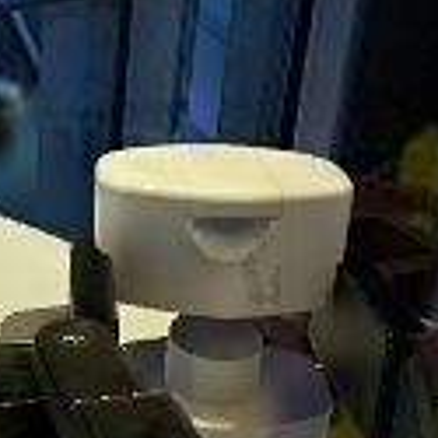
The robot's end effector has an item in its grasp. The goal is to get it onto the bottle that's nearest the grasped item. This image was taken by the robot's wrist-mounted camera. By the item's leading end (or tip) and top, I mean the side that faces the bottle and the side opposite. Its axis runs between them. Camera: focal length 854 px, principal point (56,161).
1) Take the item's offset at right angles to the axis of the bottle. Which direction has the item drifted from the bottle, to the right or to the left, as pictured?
It has drifted to the left.

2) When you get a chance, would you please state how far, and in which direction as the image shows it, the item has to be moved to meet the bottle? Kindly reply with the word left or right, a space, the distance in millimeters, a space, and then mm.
right 1.6 mm

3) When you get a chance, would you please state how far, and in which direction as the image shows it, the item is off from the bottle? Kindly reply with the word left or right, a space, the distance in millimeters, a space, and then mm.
left 1.6 mm

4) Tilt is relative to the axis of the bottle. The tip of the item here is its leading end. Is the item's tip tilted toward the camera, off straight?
Yes.

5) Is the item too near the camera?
No

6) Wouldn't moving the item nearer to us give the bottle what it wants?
Yes

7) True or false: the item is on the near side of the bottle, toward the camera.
False
